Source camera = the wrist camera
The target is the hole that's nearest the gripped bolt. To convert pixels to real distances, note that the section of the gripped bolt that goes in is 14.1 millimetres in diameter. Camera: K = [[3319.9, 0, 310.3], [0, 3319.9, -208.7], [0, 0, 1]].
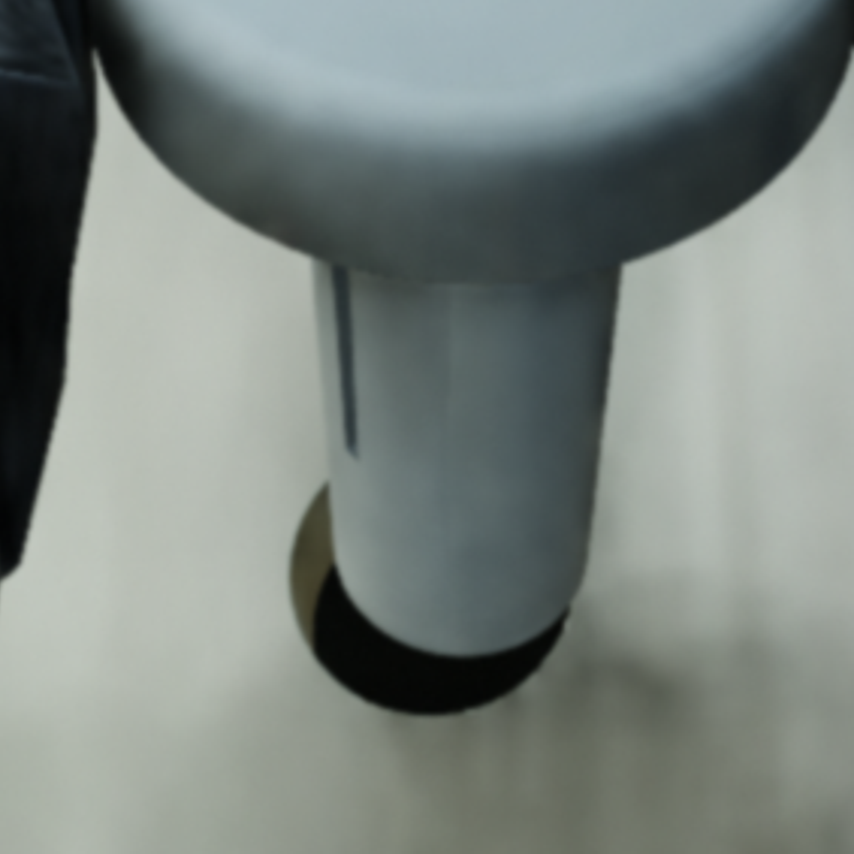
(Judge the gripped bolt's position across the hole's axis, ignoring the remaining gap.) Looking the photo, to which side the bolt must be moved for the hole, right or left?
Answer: Left

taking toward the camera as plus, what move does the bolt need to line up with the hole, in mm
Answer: -2.6 mm

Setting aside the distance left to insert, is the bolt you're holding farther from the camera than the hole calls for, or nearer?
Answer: Nearer

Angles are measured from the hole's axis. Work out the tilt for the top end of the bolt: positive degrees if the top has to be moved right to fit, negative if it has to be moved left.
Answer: -8°

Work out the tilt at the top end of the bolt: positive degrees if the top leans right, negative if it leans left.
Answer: +8°

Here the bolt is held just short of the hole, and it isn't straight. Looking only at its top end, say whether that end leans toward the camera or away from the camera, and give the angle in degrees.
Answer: Away from the camera, 13°

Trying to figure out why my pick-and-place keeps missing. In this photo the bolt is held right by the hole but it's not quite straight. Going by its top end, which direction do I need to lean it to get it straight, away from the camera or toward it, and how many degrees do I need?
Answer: Toward the camera, 13°
